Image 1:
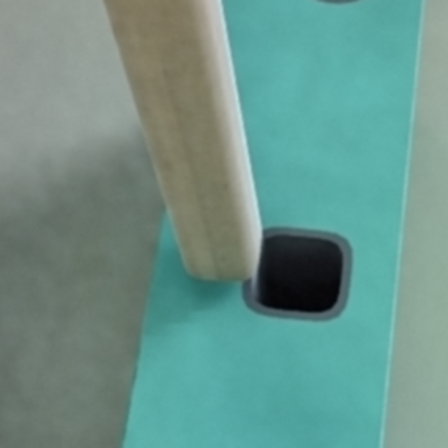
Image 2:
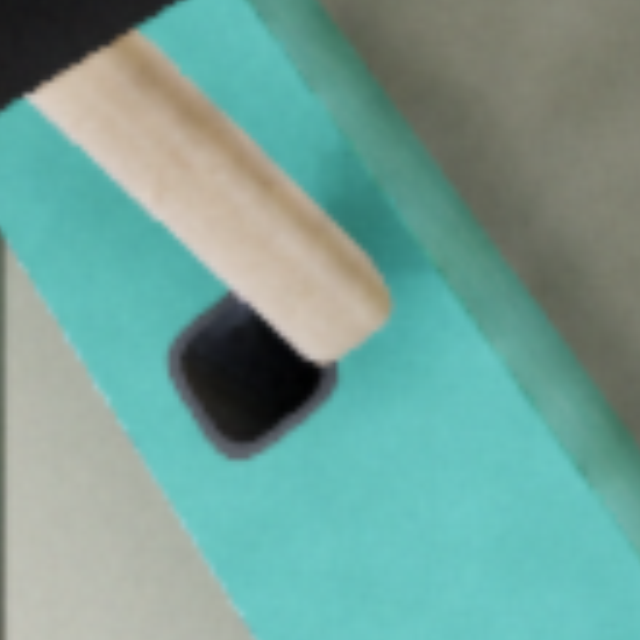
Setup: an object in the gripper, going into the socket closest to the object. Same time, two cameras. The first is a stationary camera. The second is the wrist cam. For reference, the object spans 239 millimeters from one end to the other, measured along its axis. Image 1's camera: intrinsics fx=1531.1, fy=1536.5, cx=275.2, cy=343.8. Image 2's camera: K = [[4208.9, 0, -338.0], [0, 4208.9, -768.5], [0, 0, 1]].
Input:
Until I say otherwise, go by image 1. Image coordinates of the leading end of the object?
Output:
(223,248)
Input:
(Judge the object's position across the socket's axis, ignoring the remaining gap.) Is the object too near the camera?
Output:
No
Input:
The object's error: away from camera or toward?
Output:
Away from the camera.
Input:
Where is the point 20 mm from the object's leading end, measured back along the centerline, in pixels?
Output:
(206,174)
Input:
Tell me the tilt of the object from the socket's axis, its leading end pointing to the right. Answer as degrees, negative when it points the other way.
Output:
3
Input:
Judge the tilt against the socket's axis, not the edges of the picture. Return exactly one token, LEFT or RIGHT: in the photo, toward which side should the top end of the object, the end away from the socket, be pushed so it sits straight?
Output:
RIGHT
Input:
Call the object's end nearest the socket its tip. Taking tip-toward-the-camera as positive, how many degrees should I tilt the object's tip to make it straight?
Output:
9 degrees
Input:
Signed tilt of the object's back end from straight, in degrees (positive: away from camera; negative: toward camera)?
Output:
-9°
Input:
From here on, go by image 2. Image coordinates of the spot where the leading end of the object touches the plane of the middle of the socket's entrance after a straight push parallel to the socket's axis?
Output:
(345,311)
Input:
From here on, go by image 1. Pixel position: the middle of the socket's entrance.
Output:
(297,273)
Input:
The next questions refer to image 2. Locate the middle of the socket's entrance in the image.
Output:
(251,367)
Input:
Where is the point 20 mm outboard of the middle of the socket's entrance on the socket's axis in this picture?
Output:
(152,303)
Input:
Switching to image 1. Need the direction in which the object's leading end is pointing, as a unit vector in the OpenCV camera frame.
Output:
[0.05, 0.32, 0.95]
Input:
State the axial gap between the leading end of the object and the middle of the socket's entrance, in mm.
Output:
2.0
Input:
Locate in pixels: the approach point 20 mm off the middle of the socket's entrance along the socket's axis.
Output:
(298,174)
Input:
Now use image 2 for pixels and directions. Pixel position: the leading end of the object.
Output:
(337,305)
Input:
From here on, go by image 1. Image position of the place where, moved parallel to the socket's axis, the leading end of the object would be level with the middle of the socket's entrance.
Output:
(224,257)
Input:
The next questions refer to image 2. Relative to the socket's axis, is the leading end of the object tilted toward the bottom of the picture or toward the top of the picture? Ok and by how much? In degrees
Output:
9° down
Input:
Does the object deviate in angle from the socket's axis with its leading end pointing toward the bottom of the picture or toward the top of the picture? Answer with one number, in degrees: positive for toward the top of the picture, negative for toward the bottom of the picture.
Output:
-9
